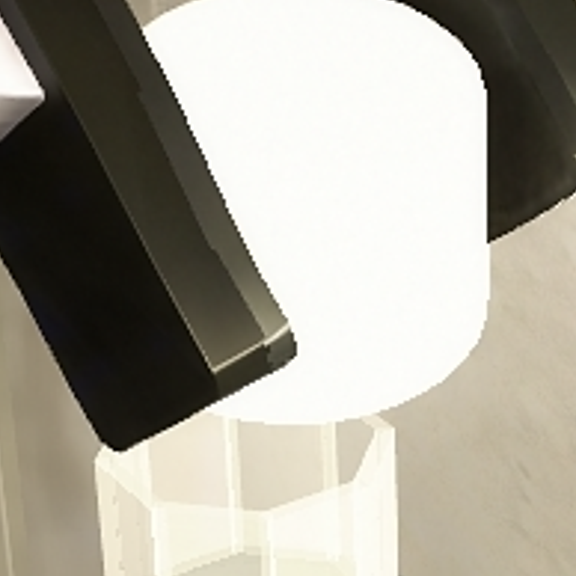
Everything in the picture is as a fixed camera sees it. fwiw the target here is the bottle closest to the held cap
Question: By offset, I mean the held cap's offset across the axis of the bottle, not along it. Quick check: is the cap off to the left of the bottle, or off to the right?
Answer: It's off to the right.
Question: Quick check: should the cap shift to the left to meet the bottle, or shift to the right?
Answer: It should shift to the left.
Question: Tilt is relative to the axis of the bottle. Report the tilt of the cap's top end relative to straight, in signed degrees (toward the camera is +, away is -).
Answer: +12°
